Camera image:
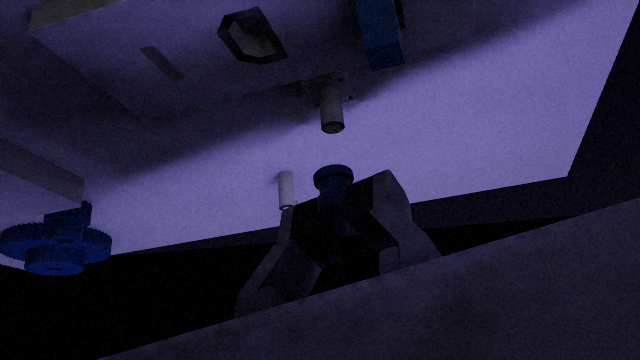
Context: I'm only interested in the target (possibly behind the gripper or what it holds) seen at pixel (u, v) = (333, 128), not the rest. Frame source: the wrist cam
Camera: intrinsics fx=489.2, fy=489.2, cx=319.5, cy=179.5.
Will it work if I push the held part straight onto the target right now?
No. Swing the held part's tail end 2.6° left and 6.8° farther from the camera, pivoting on its leading end. Shift the held part 2 mm right. Then push it straight on.
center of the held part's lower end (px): (332, 174)
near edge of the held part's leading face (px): (331, 163)
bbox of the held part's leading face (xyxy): [312, 163, 352, 184]
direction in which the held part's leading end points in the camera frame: [-0.11, -0.86, 0.50]
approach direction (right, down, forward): [-0.08, -0.91, 0.40]
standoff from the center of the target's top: 18 mm
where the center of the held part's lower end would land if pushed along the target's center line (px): (328, 128)
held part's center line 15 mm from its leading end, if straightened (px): (336, 215)
